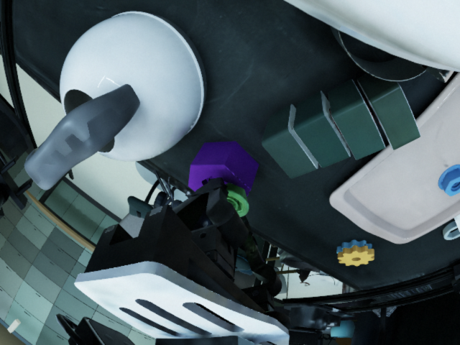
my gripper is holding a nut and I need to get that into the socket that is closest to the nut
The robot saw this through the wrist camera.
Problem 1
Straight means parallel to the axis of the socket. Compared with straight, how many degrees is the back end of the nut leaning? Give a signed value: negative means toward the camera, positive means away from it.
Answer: -5°
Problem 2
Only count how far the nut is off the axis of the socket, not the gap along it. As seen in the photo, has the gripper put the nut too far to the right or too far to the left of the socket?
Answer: It has put it too far to the right.
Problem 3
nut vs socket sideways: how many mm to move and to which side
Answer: 15 mm, left
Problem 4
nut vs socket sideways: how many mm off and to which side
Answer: 15 mm, right
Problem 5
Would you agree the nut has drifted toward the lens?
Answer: Yes
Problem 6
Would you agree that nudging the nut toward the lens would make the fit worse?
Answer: Yes
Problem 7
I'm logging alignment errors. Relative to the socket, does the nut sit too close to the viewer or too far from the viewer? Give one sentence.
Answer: It sits too close to the viewer.
